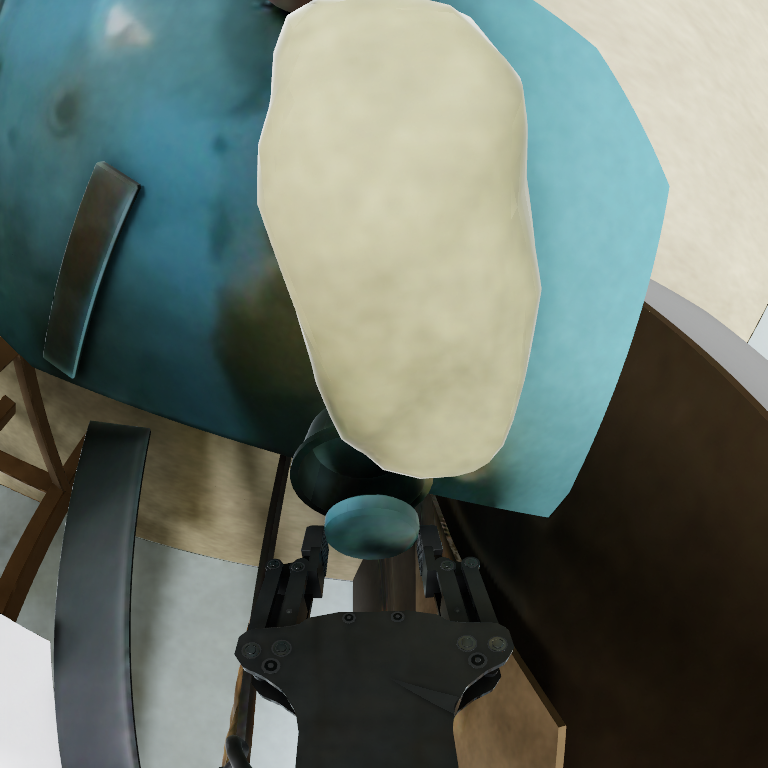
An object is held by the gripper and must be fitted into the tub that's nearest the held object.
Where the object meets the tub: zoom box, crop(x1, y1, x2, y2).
crop(230, 350, 500, 620)
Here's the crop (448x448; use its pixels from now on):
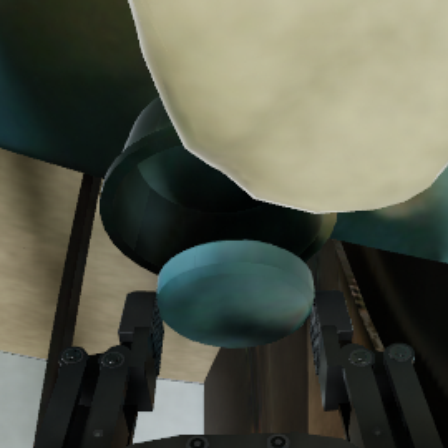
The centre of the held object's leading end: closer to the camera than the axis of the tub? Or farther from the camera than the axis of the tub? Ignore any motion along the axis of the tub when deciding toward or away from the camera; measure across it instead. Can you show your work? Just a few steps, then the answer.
Leading end at (235, 281), tub at (218, 218)
Gap along the axis ≈ 20.2 mm
Pushed straight in, it lands at (234, 227)
Its miss has a component of 9.0 px farther from the camera
Scale that way ≈ 2.12 px/mm
Offset = 9.0 / 2.12 = 4.2 mm
Final answer: farther
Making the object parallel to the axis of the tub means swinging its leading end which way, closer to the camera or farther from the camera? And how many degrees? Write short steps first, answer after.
If it were straight, the object would be seen about 55° from end-on
It's seen about 56° from end-on
Its rear end leans 56 - 55 = 1° farther from the camera, so its leading end points closer to the camera
Final answer: 1 degree farther
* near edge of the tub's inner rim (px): (216, 140)
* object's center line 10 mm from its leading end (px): (235, 311)
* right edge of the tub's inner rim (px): (323, 217)
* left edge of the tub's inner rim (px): (112, 217)
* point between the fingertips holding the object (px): (235, 310)
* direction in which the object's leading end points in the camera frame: [-0.03, -0.58, 0.81]
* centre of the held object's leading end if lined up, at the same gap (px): (217, 273)
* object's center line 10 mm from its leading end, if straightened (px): (235, 310)
